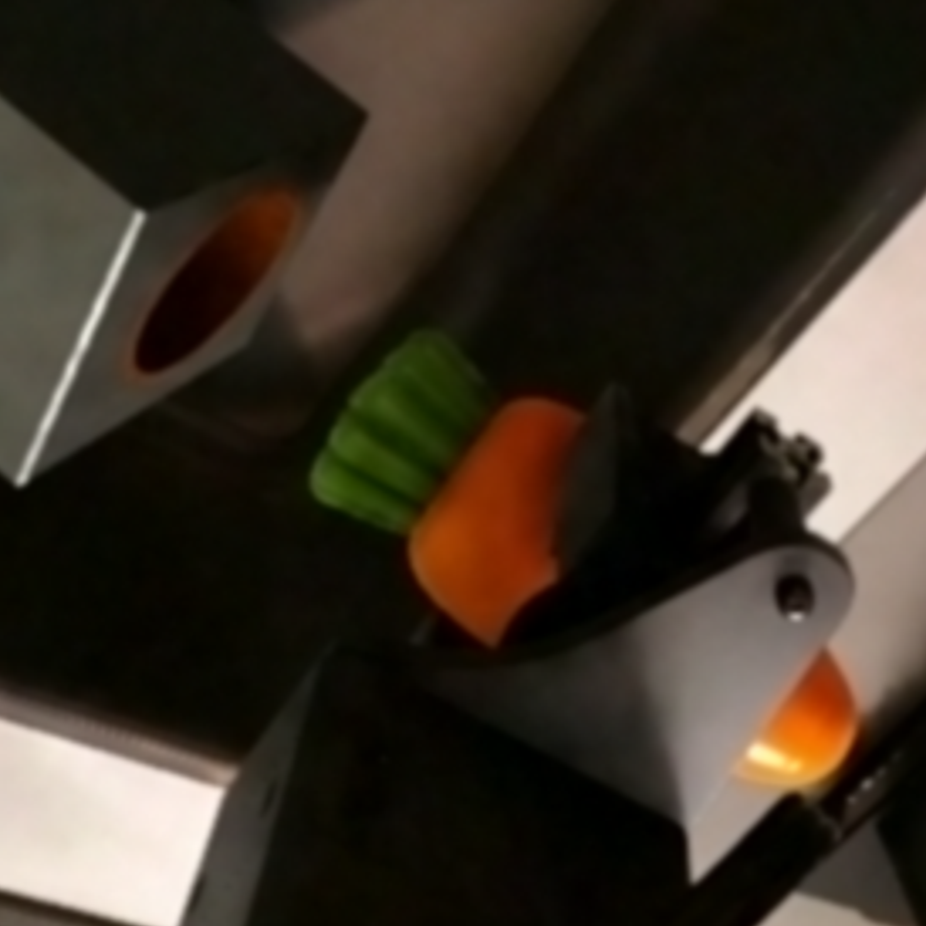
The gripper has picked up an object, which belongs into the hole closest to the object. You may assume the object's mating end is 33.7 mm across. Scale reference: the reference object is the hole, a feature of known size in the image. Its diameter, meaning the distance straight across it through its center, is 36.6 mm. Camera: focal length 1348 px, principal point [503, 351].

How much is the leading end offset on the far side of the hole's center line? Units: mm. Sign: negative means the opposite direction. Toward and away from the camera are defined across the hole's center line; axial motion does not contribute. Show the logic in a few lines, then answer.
Leading end at [353, 393], hole at [217, 284]
Gap along the axis ≈ 29.2 mm
Pushed straight in, it lands at [211, 276]
Its miss has a component of 9.3 px nearer to the camera
Scale that way ≈ 1.97 px/mm
Offset = 9.3 / 1.97 = 4.7 mm
So: -4.7
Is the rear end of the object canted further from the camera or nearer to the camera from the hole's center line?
further
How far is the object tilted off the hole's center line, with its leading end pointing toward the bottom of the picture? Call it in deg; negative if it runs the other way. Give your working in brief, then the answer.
Leading end at [353, 393]
50 mm back along its center line: [616, 586]
If it were straight, that would be at [606, 602]
The difference has a component of 18.2 px toward the top of the picture
At about 6.64 px/mm, that's 18.2 / 6.64 = 2.7 mm
Its rear end leans asin(2.7 / 50) = 3° that way, so its leading end points toward the bottom of the picture
So: 3
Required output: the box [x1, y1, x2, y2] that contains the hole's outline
[134, 192, 293, 373]
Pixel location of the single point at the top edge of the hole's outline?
[291, 197]
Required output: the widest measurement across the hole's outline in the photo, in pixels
230
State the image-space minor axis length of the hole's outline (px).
71
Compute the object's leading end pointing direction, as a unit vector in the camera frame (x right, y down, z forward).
[-0.81, -0.59, 0.05]
